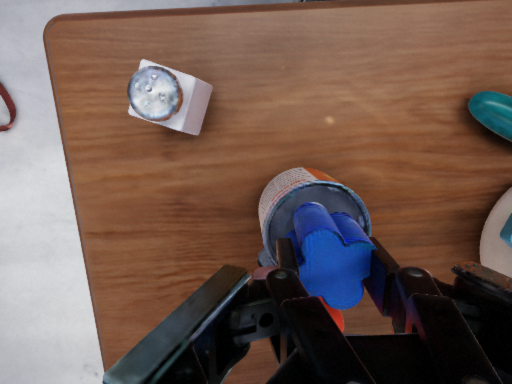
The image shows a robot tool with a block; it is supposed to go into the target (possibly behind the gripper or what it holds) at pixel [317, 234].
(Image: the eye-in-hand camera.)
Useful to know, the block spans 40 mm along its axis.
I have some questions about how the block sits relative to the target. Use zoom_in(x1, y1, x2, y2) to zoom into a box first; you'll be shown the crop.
zoom_in(190, 130, 370, 310)
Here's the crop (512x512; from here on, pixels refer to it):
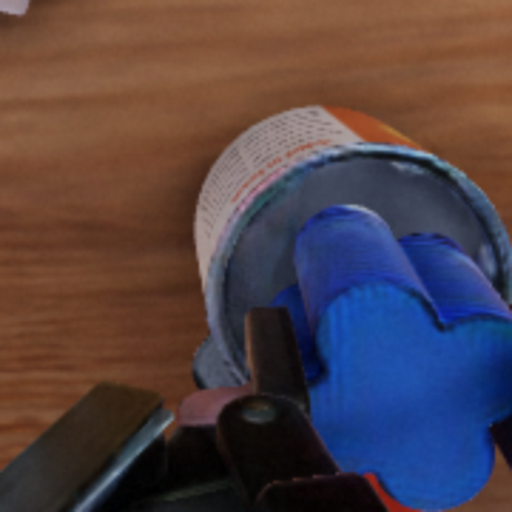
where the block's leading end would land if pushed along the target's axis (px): (362, 294)
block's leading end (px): (366, 301)
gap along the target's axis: 4.1 mm
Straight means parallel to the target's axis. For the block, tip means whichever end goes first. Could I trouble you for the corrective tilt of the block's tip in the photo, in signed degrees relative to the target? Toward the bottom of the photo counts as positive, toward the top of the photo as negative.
+3°
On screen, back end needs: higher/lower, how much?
Higher, 3°
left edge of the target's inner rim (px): (222, 298)
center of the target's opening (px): (362, 296)
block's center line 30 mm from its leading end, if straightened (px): (407, 362)
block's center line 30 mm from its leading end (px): (395, 371)
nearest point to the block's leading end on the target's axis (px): (367, 303)
